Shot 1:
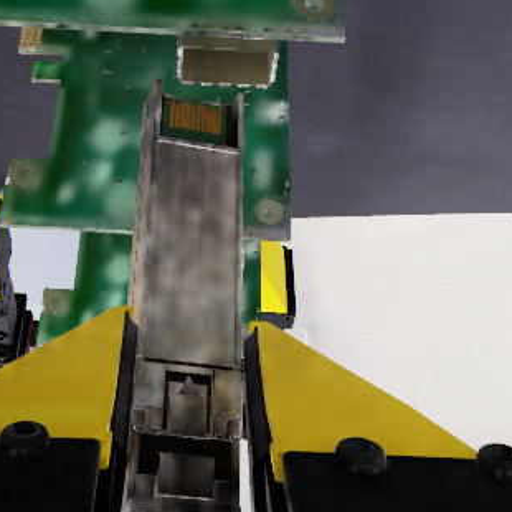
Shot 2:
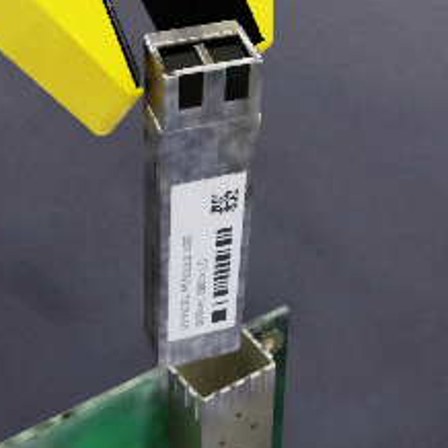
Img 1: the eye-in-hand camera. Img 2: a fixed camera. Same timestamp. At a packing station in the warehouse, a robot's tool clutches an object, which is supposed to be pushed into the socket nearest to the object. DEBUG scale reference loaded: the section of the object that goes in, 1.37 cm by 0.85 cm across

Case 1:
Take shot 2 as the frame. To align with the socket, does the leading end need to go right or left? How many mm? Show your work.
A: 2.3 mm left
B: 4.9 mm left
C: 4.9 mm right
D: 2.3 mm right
Leading end at [191, 342], socket at [221, 362]
Gap along the axis ≈ 6.3 mm
Pushed straight in, it lands at [191, 369]
Its miss has a component of 30.0 px left
Scale that way ≈ 6.14 px/mm
Offset = 30.0 / 6.14 = 4.9 mm
Answer: C
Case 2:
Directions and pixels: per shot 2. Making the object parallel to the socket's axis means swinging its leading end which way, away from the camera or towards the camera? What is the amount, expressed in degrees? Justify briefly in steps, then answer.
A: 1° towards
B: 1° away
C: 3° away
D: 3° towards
Leading end at [191, 342]
50 mm back along its center line: [202, 91]
If it were straight, that would be at [188, 80]
The difference has a component of 9.8 px towards the camera
At about 4.28 px/mm, that's 9.8 / 4.28 = 2.3 mm
Its back end leans asin(2.3 / 50) = 3° that way, so its leading end points away from the camera
Answer: D
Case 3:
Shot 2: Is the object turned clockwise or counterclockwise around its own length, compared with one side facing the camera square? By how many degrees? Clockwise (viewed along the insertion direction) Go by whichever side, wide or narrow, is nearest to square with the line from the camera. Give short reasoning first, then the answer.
Across its leading end, its midline runs from [150, 352] to [231, 332]
Square to the camera, that would run from [148, 340] to [234, 344]
So it's rolled about 21° counterclockwise
Answer: counterclockwise, 21°
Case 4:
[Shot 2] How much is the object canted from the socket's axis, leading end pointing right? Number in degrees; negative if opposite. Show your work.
Leading end at [191, 342]
50 mm back along its center line: [202, 91]
If it were straight, that would be at [188, 80]
The difference has a component of 13.6 px right
At about 7.52 px/mm, that's 13.6 / 7.52 = 1.8 mm
Its back end leans asin(1.8 / 50) = 2° that way, so its leading end points left
Answer: -2
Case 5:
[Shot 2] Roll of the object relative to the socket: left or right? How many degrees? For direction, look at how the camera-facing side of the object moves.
left, 15°
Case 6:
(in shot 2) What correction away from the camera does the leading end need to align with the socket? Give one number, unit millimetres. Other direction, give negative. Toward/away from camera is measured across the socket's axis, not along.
+1.5
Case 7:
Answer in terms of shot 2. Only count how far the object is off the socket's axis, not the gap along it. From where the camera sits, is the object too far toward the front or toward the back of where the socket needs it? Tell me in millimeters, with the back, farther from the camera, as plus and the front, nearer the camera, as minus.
-1.5 mm
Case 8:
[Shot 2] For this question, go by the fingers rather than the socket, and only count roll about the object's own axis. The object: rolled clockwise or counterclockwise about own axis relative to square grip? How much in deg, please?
clockwise, 14°
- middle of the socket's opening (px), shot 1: [226, 66]
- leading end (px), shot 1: [193, 94]
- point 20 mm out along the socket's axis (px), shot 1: [223, 183]
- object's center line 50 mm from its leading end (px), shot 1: [176, 462]
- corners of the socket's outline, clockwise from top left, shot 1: [182, 46], [274, 51], [268, 85], [181, 81]
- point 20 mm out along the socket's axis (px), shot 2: [222, 272]
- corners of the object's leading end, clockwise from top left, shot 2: [142, 333], [222, 314], [240, 351], [158, 371]
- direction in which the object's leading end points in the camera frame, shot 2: [-0.07, 0.72, 0.69]
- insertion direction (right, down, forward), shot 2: [-0.03, 0.75, 0.66]
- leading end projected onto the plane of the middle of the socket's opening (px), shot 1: [195, 59]
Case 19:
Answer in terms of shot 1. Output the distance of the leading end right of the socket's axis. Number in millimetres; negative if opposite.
-4.9
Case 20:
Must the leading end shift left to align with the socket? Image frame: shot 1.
no
